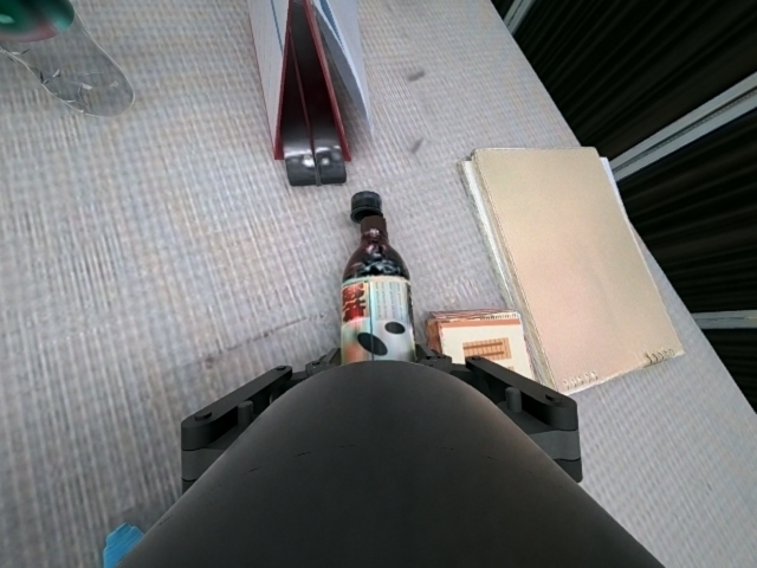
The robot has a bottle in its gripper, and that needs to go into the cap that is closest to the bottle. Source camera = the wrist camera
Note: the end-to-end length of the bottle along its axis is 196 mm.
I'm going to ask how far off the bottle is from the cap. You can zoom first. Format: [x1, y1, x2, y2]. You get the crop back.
[310, 170, 450, 310]
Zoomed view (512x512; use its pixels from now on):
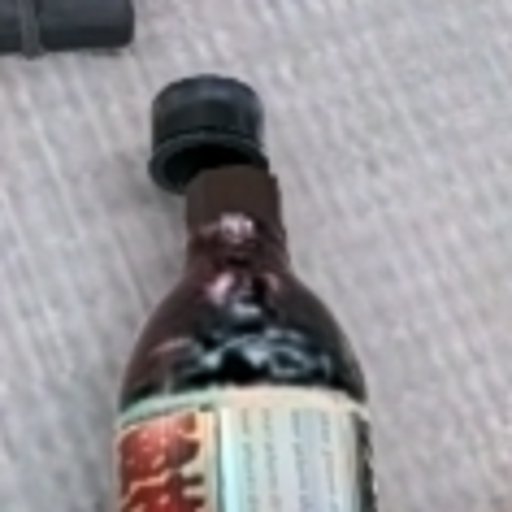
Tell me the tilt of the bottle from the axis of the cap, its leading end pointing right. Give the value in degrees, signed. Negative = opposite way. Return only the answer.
0
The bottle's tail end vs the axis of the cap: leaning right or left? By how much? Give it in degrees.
0°
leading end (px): (233, 190)
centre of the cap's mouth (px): (209, 170)
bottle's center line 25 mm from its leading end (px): (237, 282)
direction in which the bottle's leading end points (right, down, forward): [-0.04, -0.97, 0.22]
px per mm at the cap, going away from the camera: 2.0
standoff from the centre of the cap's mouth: 5.7 mm
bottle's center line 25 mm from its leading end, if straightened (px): (236, 282)
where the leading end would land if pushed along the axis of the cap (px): (232, 170)
